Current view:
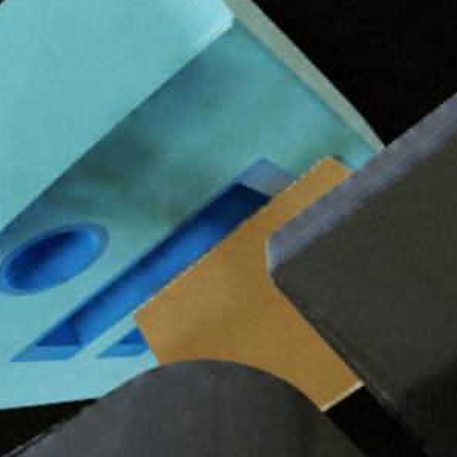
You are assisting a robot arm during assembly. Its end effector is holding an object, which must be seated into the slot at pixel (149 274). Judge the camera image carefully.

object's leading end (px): (238, 242)
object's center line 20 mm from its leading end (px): (296, 332)
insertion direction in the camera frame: [-0.51, -0.78, 0.37]
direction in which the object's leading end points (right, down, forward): [-0.52, -0.77, 0.37]
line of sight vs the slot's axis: 70°
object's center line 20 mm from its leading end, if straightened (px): (295, 333)
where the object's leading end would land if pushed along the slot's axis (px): (231, 231)
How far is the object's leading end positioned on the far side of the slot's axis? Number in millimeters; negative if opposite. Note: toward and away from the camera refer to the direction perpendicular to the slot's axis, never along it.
2.2
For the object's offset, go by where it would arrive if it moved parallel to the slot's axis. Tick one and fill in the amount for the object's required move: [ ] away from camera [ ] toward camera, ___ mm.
Toward camera, 2.2 mm
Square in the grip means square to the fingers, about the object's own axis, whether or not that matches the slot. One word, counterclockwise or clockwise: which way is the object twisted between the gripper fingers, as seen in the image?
counterclockwise
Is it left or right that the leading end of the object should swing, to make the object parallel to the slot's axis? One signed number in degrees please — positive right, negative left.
0
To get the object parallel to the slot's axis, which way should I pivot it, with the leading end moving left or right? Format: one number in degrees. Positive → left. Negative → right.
0
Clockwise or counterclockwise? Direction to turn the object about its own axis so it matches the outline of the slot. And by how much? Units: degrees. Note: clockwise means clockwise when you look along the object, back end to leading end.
2° clockwise
